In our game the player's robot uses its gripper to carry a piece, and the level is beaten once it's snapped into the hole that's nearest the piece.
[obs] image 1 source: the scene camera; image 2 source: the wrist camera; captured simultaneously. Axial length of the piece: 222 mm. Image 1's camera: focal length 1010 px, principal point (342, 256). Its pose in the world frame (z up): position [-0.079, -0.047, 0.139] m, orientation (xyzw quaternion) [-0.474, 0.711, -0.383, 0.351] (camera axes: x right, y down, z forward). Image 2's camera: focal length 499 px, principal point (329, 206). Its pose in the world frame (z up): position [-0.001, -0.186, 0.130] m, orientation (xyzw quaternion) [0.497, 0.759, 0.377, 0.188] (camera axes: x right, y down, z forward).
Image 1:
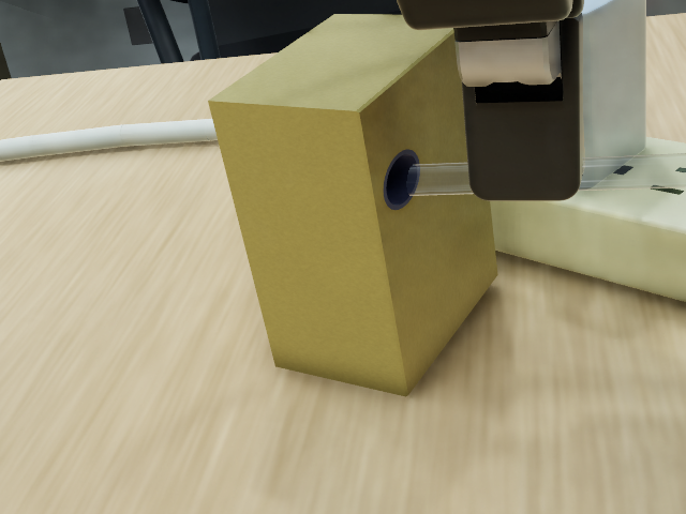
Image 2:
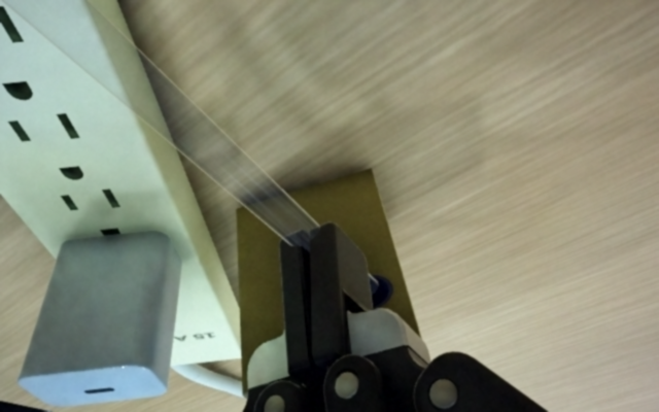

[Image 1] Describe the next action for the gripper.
Swing the piece's rear end 8° toward the bottom of the picture and 11° nearer to the camera, pivoting on its leading end. Then slide it straight in.
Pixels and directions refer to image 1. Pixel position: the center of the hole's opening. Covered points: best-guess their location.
(402, 179)
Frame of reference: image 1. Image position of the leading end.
(412, 180)
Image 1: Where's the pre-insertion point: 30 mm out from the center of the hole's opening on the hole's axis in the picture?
(533, 193)
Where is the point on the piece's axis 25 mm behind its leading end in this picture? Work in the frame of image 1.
(528, 175)
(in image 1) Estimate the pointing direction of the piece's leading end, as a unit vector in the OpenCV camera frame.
[-0.94, 0.01, 0.34]
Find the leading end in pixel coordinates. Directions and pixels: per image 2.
(364, 289)
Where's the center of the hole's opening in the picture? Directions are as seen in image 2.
(366, 292)
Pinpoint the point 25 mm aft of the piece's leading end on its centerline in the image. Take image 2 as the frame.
(324, 253)
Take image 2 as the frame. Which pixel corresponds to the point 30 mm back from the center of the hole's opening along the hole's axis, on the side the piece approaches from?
(342, 238)
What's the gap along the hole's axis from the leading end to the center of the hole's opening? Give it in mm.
2.4 mm
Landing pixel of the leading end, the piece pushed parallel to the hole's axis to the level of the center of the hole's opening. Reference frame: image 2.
(366, 293)
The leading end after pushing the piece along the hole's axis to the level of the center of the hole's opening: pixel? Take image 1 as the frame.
(402, 179)
